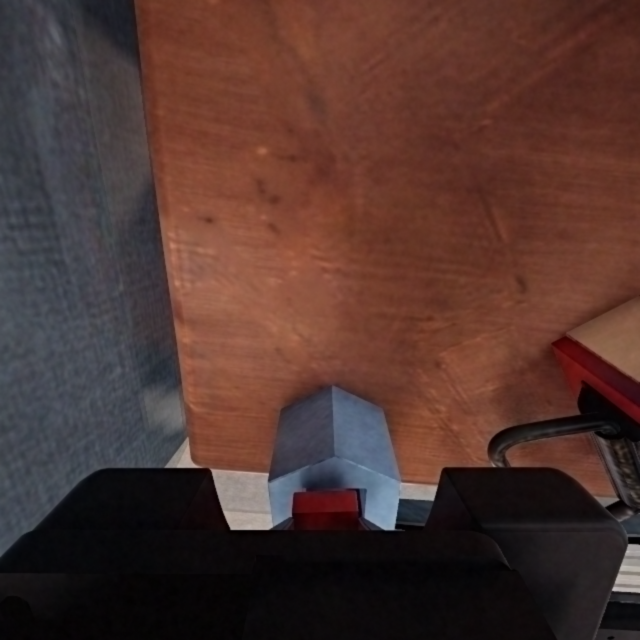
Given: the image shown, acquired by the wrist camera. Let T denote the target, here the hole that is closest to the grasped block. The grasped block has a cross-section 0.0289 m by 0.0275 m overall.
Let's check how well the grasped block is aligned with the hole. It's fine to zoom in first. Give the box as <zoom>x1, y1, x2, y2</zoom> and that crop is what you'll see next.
<zoom>240, 410, 410, 580</zoom>
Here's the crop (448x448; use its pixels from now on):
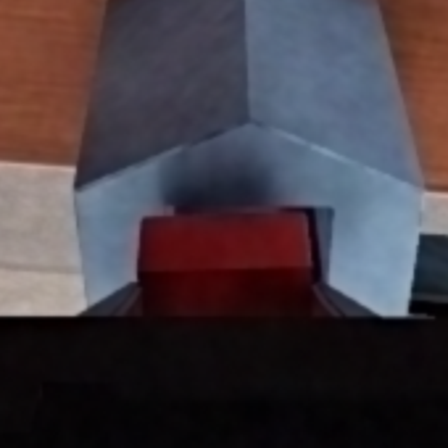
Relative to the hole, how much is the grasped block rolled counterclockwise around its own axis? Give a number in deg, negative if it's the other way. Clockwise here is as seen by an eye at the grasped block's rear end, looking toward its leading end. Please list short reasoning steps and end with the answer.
Across its leading end, its midline runs from (148, 265) to (307, 260)
Matched to the hole, that would run from (147, 262) to (307, 262)
So it's rolled about 3° counterclockwise
=> 3
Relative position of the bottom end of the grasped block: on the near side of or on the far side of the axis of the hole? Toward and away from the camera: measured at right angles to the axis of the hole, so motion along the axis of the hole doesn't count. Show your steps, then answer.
Leading end at (227, 262), hole at (247, 259)
Gap along the axis ≈ 5.8 mm
Pushed straight in, it lands at (227, 232)
Its miss has a component of 27.3 px to the near side
Scale that way ≈ 3.43 px/mm
Offset = 27.3 / 3.43 = 8.0 mm
=> near side
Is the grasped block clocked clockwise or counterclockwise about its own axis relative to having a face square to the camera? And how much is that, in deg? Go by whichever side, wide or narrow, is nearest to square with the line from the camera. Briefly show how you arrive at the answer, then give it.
Across its leading end, its midline runs from (148, 265) to (307, 260)
Square to the camera, that would run from (147, 262) to (307, 262)
So it's rolled about 3° counterclockwise
=> 3° counterclockwise
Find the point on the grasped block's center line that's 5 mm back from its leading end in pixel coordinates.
(227, 290)
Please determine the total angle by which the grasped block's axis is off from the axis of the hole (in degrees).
0
